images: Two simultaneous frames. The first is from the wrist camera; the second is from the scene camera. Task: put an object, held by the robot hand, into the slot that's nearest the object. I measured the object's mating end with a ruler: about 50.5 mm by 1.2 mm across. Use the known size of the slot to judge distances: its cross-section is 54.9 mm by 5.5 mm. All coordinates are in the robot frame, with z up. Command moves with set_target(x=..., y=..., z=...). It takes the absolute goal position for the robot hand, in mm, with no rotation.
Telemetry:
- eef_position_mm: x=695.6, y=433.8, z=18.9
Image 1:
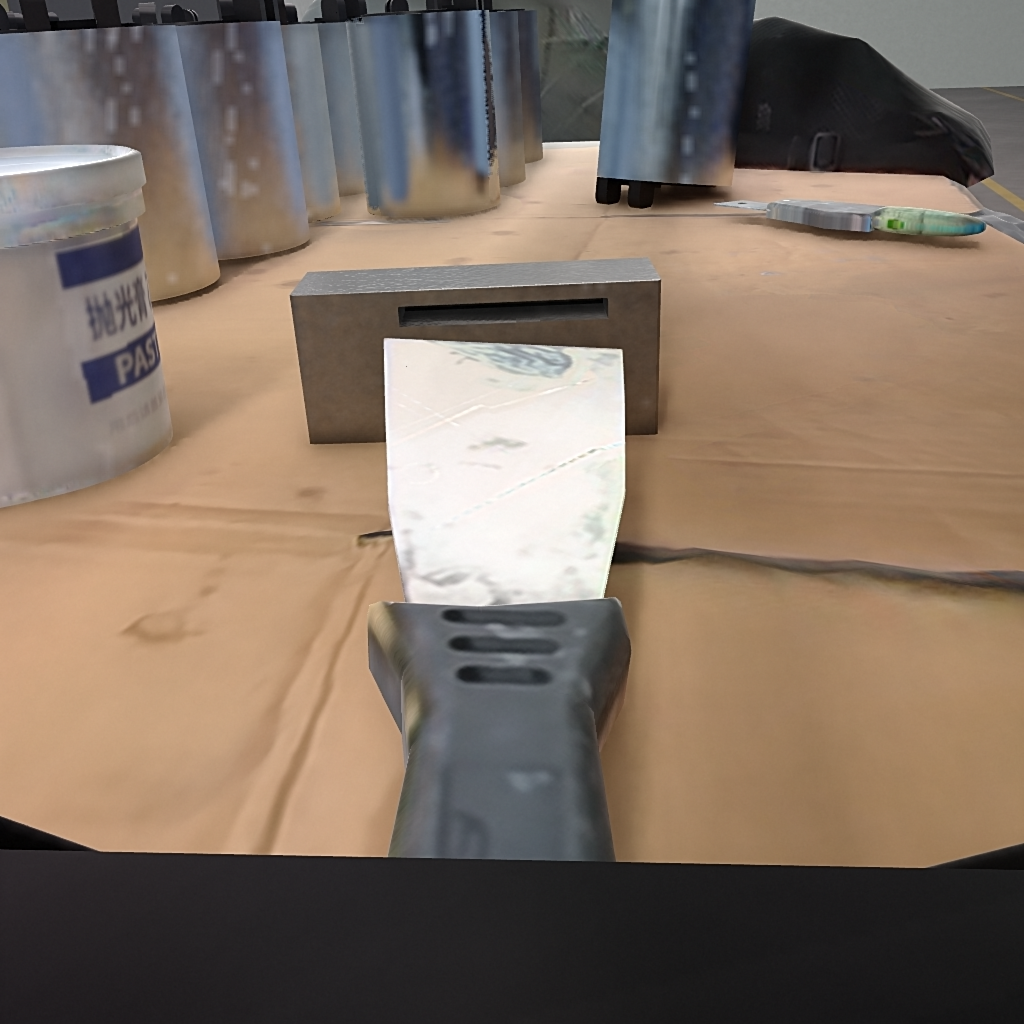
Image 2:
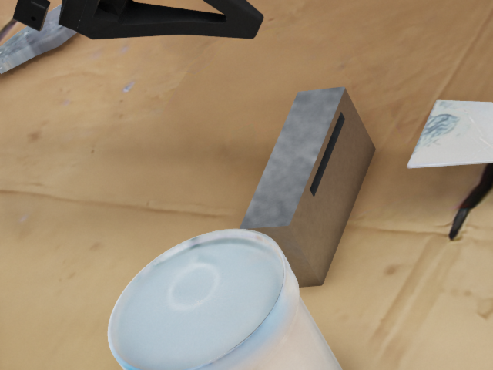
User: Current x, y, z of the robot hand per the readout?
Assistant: x=695.6, y=433.8, z=18.9
